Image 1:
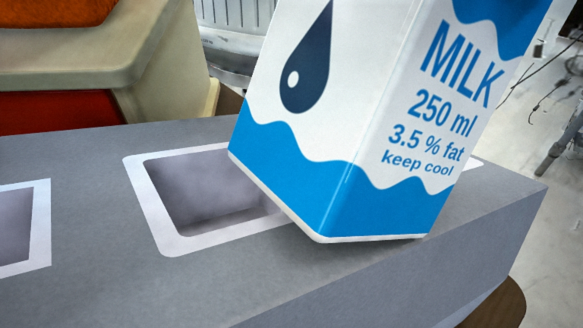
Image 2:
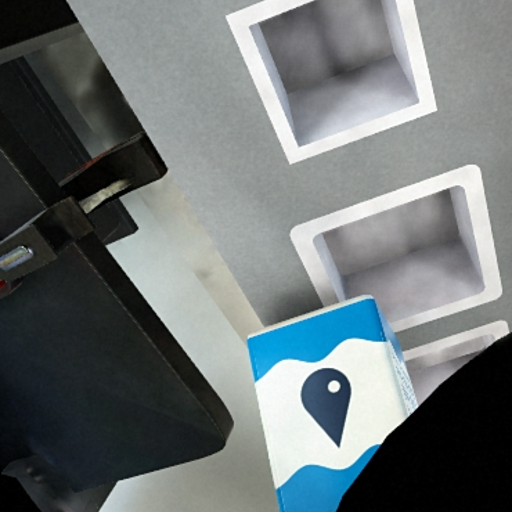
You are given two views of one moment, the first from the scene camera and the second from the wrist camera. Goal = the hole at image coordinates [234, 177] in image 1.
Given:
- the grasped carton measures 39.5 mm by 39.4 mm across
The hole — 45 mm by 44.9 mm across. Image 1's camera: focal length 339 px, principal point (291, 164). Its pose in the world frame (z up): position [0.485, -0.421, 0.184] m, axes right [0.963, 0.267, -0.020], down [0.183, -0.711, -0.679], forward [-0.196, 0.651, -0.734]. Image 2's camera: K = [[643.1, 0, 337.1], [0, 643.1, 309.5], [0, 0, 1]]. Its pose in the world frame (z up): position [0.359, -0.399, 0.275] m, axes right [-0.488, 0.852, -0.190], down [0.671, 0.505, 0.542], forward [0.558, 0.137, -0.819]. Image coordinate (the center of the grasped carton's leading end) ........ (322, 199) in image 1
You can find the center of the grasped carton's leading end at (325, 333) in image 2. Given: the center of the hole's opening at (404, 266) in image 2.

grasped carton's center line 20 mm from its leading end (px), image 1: (355, 124)
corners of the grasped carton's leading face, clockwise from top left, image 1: (222, 157), (326, 173), (425, 241), (315, 249)
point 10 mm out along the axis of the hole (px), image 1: (234, 147)
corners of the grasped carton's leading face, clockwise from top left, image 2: (243, 331), (369, 288), (395, 335), (289, 370)
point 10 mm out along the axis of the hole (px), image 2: (412, 288)
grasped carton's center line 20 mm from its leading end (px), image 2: (339, 393)
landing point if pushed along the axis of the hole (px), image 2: (322, 319)
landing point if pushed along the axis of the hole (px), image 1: (319, 220)
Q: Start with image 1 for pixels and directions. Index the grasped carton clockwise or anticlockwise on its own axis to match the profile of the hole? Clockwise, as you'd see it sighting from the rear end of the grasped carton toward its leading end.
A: clockwise
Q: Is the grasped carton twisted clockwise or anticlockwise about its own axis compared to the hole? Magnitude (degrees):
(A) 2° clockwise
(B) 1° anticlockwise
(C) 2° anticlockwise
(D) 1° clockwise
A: C
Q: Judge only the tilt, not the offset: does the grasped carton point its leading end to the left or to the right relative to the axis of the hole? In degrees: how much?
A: left, 16°
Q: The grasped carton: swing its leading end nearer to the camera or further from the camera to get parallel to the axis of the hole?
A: further
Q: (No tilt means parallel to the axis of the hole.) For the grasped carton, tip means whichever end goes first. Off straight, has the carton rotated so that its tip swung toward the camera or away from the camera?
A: Toward the camera
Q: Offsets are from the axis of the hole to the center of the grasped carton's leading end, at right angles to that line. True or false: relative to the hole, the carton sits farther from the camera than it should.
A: False
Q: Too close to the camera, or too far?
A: Too close.
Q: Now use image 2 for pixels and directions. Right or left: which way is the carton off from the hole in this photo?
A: It's off to the left.
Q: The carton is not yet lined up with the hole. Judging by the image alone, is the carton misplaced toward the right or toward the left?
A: Toward the left
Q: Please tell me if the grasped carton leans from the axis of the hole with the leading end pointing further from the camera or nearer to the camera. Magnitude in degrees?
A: nearer, 19°
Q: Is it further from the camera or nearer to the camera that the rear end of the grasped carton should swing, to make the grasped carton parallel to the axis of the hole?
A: nearer
